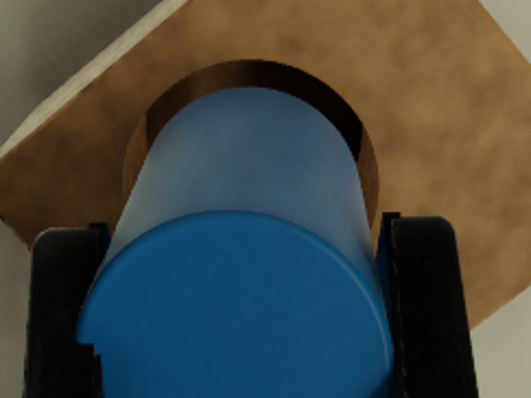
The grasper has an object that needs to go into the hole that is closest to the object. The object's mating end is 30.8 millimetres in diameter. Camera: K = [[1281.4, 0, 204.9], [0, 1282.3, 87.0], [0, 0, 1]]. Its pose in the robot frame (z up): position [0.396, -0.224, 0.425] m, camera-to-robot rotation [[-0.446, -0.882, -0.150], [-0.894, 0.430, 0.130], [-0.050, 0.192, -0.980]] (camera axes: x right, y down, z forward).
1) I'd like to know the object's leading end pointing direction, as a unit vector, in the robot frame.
[-0.01, 0.01, -1.00]

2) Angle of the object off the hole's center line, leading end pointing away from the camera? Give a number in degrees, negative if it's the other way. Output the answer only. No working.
1

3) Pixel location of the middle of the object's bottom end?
x=250, y=193

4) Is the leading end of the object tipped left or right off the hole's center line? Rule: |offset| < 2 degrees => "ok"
ok

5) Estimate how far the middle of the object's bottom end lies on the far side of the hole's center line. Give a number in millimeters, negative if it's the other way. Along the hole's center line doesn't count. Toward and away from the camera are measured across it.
0

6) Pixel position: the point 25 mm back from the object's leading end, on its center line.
x=248, y=247

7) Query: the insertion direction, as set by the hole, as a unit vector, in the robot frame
[0.00, 0.00, -1.00]

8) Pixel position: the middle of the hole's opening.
x=250, y=185

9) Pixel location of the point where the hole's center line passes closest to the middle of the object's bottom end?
x=249, y=195

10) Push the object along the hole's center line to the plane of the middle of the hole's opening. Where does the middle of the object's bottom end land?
x=251, y=183

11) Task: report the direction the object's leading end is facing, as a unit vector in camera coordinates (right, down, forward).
[0.05, -0.18, 0.98]

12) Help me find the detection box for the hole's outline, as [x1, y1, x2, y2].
[122, 59, 379, 307]

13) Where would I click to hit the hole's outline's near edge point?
x=257, y=59

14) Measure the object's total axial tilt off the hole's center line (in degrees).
1
